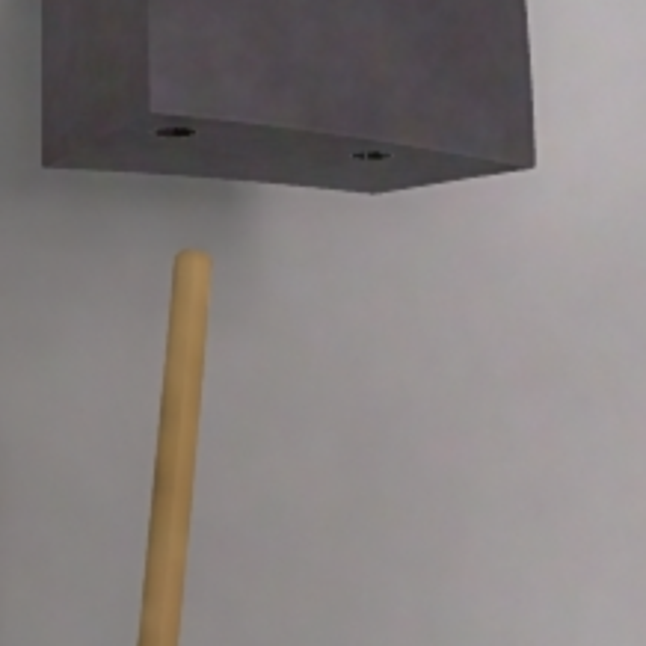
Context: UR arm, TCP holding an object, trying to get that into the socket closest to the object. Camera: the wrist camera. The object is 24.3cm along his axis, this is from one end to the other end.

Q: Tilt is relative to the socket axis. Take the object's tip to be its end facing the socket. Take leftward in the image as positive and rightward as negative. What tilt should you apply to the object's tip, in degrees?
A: 5°
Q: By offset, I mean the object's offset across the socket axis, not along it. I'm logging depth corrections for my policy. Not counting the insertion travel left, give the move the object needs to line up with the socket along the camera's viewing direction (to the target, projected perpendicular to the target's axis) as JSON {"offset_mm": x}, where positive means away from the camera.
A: {"offset_mm": 7.0}
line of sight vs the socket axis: 78°
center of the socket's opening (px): (174, 132)
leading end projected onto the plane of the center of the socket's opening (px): (192, 121)
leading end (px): (193, 250)
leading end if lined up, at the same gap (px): (175, 255)
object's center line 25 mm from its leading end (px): (177, 444)
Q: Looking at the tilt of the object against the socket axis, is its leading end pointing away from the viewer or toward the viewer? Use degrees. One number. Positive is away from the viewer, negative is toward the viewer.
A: -3
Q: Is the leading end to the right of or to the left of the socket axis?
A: right
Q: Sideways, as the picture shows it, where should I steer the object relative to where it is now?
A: Further left
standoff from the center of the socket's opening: 16.8 mm
